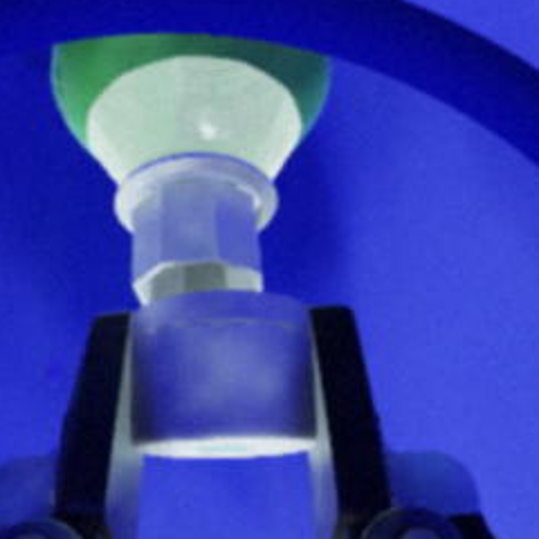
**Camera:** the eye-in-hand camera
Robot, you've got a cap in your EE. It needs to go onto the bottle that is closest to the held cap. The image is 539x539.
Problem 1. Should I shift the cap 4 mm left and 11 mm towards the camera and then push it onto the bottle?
No. That move goes the wrong way. Tilt the cap's tail end 6° towards the camera, pivoting on its leading end. Shift the cap 4 mm left and 11 mm away from the camera. Then guide it straight on.
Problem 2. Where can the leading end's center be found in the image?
(222, 320)
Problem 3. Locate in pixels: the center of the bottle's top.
(199, 290)
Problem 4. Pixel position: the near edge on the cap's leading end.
(222, 286)
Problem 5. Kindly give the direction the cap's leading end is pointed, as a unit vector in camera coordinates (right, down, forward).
[-0.01, -0.95, 0.30]
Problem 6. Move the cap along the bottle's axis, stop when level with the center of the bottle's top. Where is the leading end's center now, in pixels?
(219, 260)
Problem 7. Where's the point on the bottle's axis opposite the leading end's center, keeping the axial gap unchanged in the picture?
(201, 346)
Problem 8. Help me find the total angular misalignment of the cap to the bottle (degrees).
6°
